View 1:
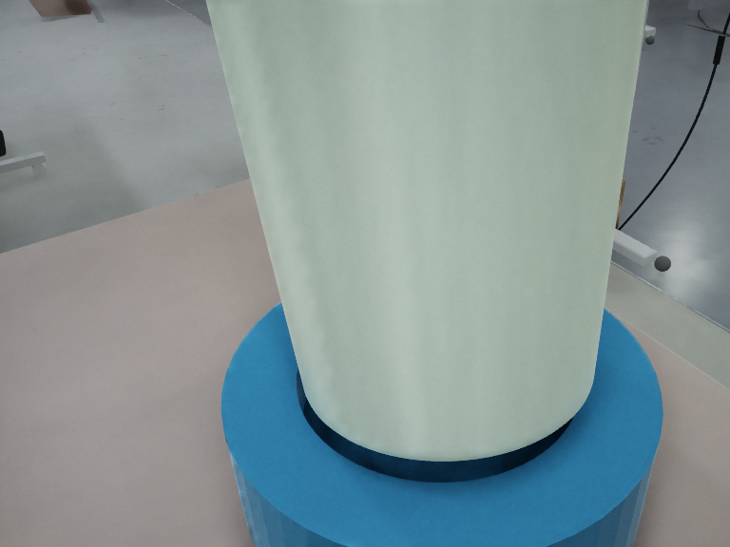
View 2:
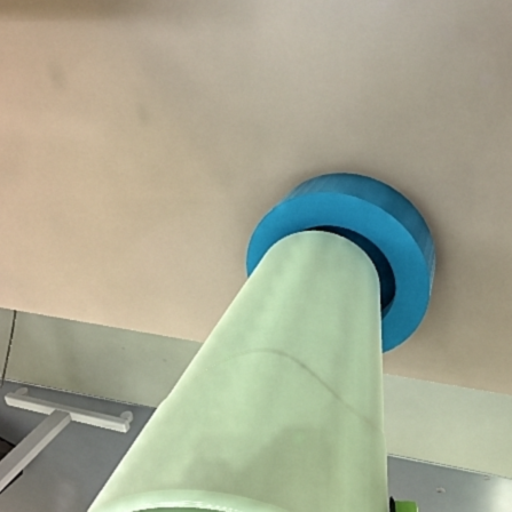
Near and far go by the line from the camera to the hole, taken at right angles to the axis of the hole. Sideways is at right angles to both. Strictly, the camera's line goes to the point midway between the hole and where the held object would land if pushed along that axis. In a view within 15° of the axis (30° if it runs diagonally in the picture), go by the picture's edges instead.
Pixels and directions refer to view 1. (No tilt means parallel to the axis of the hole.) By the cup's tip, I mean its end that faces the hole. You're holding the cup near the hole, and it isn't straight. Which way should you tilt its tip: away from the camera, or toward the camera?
away
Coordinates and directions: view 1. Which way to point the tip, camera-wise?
Away from the camera.
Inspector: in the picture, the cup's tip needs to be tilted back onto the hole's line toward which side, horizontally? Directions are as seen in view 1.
Left
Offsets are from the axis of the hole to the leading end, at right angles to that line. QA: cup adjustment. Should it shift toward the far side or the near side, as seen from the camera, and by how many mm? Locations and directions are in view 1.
Far side, 7 mm
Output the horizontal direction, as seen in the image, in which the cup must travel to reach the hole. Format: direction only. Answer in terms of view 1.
left
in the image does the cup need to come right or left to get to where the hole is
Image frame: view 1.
left
